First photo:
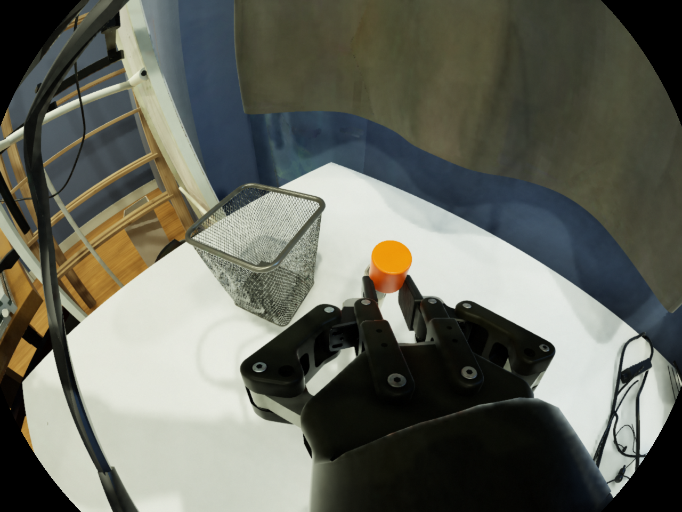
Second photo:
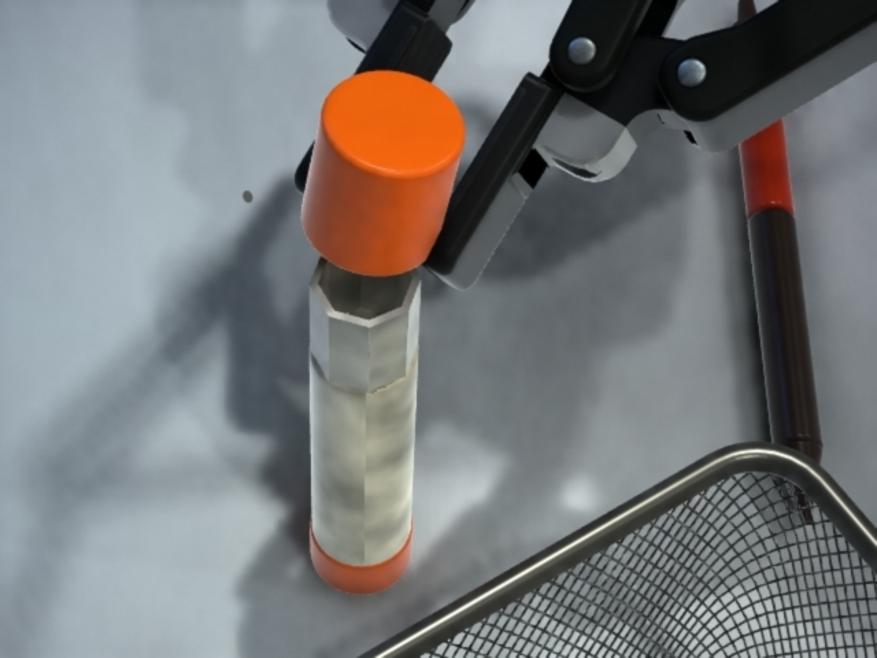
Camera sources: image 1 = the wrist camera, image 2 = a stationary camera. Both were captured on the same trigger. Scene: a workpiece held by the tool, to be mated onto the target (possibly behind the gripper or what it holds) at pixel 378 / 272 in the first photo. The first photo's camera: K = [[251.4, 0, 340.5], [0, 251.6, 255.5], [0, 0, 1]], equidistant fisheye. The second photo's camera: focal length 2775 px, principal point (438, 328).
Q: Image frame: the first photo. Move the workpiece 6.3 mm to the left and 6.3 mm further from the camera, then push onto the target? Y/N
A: No. Swing the workpiece's upper end 11° further from the camera, pivoting on its lower end. Then make that move, and push it straight on.
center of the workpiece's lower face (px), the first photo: (386, 277)
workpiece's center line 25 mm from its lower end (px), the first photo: (391, 257)
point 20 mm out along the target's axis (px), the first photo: (382, 252)
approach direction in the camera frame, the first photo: [-0.03, 0.69, 0.72]
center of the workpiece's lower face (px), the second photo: (369, 225)
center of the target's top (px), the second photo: (364, 280)
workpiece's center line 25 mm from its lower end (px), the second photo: (393, 126)
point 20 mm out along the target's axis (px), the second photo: (366, 213)
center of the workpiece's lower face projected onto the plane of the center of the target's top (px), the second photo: (369, 237)
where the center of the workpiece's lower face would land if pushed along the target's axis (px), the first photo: (385, 281)
